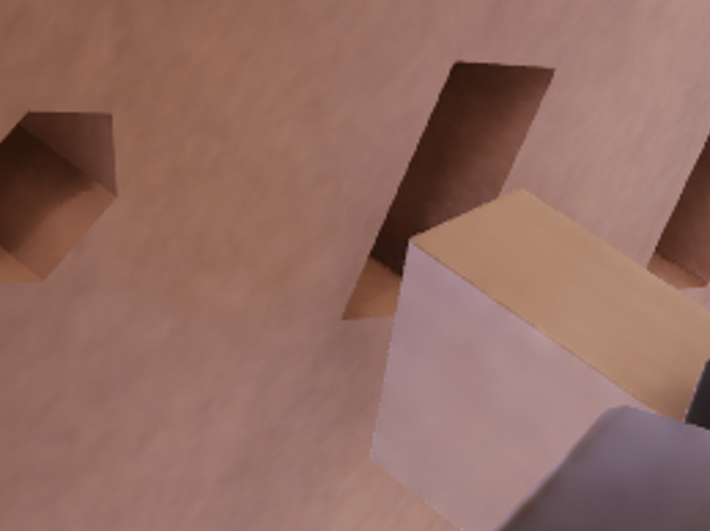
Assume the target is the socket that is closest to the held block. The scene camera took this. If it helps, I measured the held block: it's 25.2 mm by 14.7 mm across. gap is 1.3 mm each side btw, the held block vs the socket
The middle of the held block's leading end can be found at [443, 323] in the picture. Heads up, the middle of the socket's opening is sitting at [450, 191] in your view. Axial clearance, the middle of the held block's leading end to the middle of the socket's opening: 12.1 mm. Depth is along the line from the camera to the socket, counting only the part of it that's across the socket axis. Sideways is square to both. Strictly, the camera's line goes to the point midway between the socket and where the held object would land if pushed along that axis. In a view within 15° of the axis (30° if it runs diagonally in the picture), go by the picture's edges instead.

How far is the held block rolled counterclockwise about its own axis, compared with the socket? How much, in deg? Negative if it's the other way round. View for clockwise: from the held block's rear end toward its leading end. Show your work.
Across its leading end, its midline runs from [423, 429] to [465, 210]
Matched to the socket, that would run from [391, 441] to [498, 202]
So it's rolled about 20° counterclockwise
Answer: 20
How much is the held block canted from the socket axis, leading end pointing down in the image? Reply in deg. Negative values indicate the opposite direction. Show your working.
Leading end at [443, 323]
10 mm back along its center line: [523, 379]
If it were straight, that would be at [523, 380]
The difference has a component of 0.2 px up in the image
At about 11.28 px/mm, that's 0.2 / 11.28 = 0.0 mm
Its rear end leans asin(0.0 / 10) = 0° that way
Answer: 0
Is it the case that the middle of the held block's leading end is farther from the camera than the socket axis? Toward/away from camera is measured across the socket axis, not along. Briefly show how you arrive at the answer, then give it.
Leading end at [443, 323], socket at [450, 191]
Gap along the axis ≈ 12.1 mm
Pushed straight in, it lands at [351, 257]
Its miss has a component of 42.9 px closer to the camera
Scale that way ≈ 5.41 px/mm
Offset = 42.9 / 5.41 = 7.9 mm
Answer: no
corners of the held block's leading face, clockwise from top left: [407, 236], [521, 184], [476, 400], [367, 460]
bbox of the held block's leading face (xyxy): [367, 184, 521, 460]
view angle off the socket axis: 59°
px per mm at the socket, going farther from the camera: 5.2
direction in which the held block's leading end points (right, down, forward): [-0.75, -0.47, 0.46]
